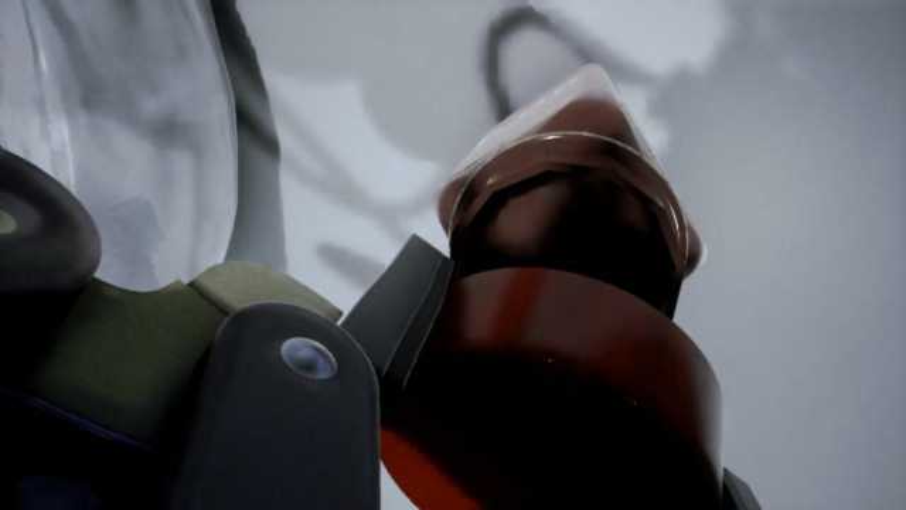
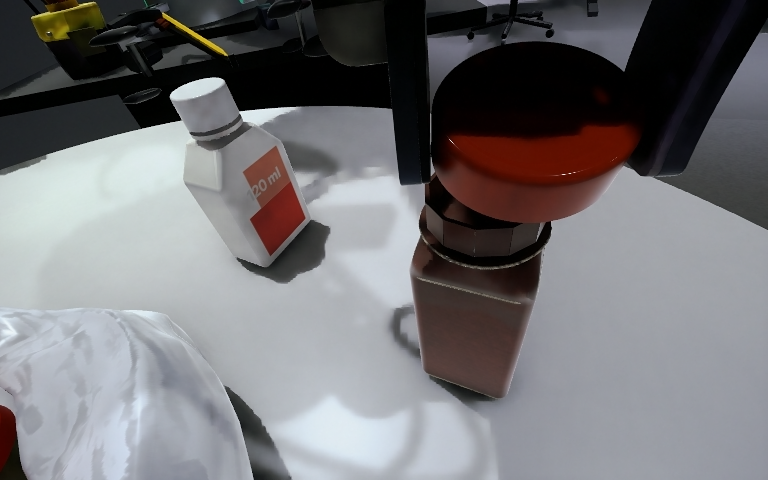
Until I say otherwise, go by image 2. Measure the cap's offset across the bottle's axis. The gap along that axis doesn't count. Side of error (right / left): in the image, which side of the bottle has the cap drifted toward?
Right

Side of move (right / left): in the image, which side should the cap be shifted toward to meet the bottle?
Left

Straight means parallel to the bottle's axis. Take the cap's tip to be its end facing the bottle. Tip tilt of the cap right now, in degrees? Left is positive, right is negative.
+4.0°

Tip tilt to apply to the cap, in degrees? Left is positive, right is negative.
-4.0°

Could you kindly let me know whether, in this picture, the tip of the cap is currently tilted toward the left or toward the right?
The tip is tilted toward the left.

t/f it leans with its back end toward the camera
true

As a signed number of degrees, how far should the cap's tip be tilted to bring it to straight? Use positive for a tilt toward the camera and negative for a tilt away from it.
+15.7°

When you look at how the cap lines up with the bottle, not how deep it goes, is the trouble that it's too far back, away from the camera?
No
